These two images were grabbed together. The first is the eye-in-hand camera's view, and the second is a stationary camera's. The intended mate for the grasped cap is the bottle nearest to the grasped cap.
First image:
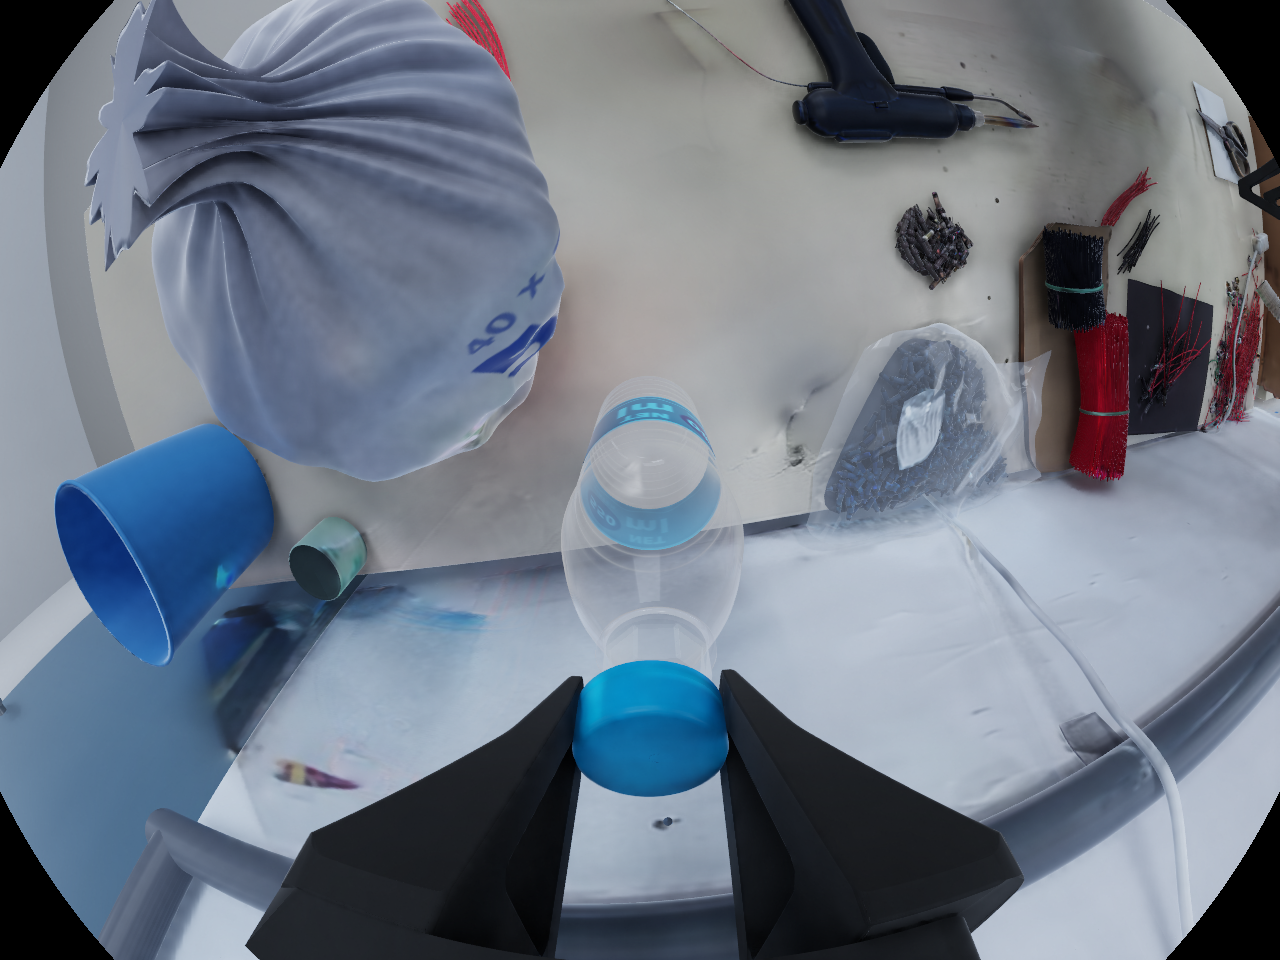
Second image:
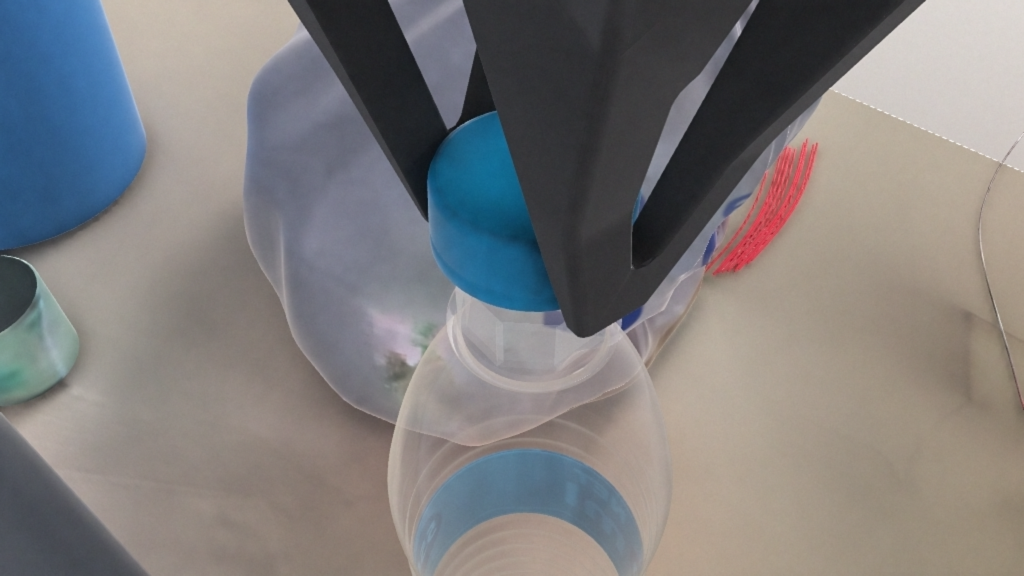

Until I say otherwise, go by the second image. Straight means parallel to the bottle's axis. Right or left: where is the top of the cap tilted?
right

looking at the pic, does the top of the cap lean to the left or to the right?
right

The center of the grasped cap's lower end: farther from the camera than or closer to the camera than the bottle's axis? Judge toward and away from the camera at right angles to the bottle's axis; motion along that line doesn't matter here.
farther

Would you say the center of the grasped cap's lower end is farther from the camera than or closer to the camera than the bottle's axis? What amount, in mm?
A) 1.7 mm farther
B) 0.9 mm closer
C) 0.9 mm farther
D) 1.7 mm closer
A

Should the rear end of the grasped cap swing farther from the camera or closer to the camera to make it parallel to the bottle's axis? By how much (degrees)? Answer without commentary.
1.3° closer

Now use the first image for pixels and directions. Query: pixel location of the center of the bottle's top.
[657, 692]

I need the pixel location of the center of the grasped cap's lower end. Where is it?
[649, 711]

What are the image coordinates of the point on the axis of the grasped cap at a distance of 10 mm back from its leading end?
[650, 745]

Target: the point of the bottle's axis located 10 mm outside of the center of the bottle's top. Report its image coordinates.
[658, 724]

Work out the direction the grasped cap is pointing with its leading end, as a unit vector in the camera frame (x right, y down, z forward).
[0.00, -0.36, 0.93]

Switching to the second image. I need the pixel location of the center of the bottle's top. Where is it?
[534, 269]

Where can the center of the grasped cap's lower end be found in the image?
[531, 235]

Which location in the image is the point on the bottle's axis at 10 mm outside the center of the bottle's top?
[536, 228]

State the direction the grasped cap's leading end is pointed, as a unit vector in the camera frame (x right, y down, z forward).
[-0.02, 0.65, 0.76]

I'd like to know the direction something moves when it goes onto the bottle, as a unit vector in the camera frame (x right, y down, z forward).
[0.00, 0.64, 0.77]

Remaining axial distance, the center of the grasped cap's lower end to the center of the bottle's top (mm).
6.4 mm

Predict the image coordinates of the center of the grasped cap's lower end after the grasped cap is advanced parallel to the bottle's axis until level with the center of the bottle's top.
[530, 261]

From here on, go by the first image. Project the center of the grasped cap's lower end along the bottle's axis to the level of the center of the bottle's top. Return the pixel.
[649, 690]
